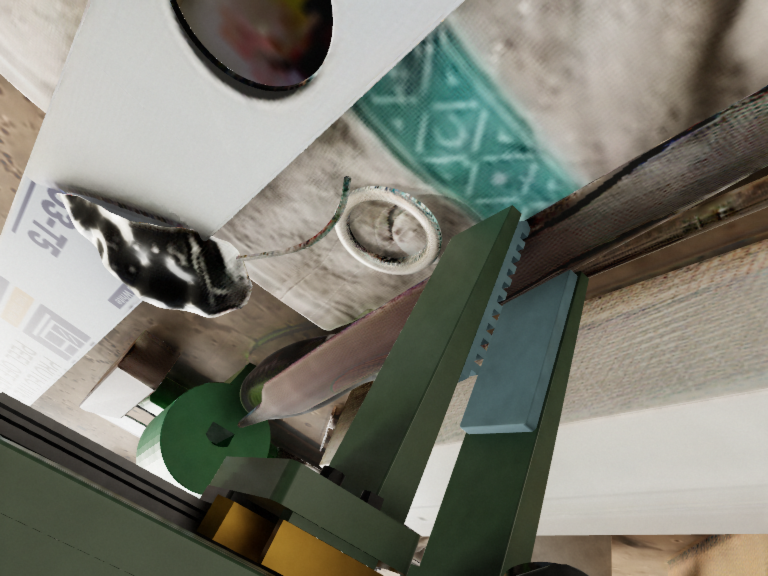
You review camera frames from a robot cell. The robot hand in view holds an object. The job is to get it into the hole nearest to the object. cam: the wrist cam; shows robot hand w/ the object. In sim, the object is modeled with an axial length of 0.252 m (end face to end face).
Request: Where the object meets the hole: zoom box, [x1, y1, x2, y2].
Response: [180, 370, 280, 470]
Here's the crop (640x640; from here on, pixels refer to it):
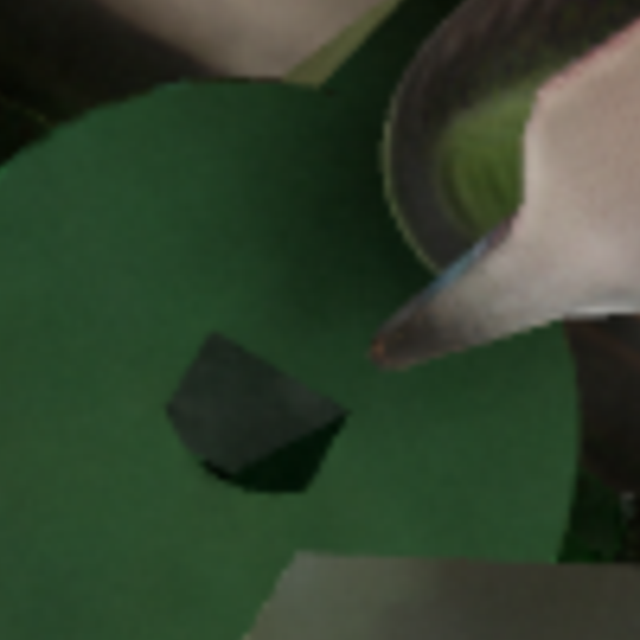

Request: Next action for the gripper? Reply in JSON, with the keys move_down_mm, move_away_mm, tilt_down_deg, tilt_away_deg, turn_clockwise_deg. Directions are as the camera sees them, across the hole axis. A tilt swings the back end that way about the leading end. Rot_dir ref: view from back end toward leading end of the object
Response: {"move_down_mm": -0.2, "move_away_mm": -4.7, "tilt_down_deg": 0, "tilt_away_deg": -2, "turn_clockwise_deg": 0}
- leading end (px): (384, 353)
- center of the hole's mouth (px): (250, 424)
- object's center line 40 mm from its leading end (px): (611, 229)
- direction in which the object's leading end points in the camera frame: [-0.60, 0.41, 0.68]
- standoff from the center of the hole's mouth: 18 mm
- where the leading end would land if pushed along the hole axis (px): (301, 398)
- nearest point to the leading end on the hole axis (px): (331, 379)
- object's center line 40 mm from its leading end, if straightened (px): (596, 237)
